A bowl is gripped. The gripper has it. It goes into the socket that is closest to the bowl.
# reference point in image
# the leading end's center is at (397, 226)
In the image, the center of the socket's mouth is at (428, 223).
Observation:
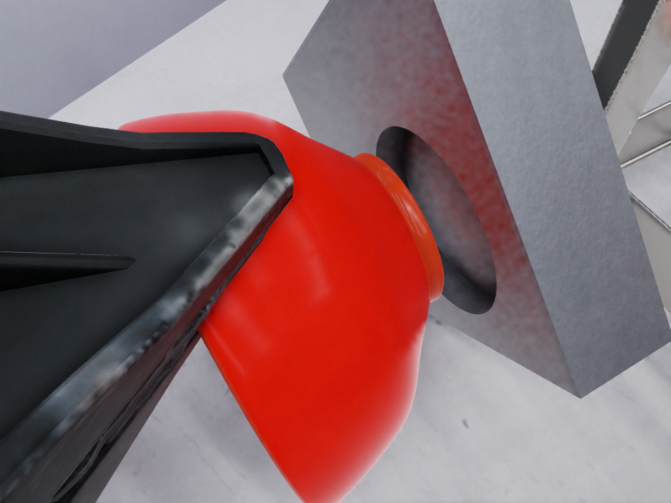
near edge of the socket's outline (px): (471, 202)
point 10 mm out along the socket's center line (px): (400, 238)
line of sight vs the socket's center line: 69°
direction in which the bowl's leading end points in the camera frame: [0.87, -0.45, 0.18]
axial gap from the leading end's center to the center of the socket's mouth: 8 mm
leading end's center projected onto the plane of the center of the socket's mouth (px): (421, 214)

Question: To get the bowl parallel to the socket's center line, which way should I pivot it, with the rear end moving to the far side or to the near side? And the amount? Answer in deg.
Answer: 0°

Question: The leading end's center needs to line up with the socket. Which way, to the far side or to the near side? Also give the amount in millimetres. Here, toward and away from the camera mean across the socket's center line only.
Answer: 2 mm to the near side

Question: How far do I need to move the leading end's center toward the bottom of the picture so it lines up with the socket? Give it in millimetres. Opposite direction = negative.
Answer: 3

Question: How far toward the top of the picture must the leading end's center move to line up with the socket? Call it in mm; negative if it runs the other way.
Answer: -3

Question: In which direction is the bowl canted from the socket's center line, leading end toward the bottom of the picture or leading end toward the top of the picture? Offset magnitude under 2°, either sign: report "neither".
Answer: neither
